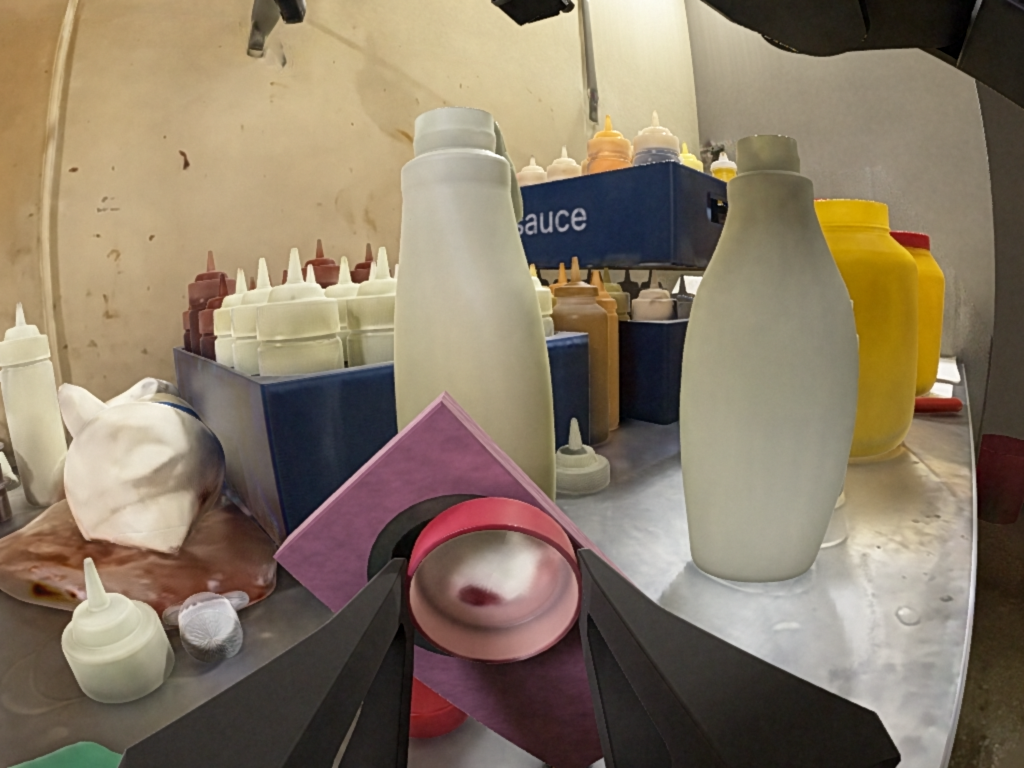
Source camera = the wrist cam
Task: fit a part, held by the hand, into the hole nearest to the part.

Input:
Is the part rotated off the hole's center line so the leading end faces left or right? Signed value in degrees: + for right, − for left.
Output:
-1
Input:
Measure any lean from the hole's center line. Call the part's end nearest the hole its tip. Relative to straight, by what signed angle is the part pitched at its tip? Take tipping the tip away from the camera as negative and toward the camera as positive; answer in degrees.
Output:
+3°
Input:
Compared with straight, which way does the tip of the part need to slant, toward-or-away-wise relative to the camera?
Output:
Away from the camera
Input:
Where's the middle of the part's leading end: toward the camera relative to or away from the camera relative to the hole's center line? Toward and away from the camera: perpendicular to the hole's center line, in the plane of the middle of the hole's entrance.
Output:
Toward
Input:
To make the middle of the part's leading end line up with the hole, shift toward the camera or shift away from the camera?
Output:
Away
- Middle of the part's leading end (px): (492, 564)
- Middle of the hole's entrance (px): (465, 584)
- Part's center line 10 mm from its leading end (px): (493, 590)
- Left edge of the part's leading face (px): (413, 561)
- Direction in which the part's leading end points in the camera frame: [-0.05, -0.24, 0.97]
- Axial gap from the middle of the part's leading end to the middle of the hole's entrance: 3.4 mm
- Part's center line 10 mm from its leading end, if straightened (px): (493, 587)
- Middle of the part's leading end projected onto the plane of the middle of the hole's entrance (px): (492, 557)
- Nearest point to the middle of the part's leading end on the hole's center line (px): (465, 591)
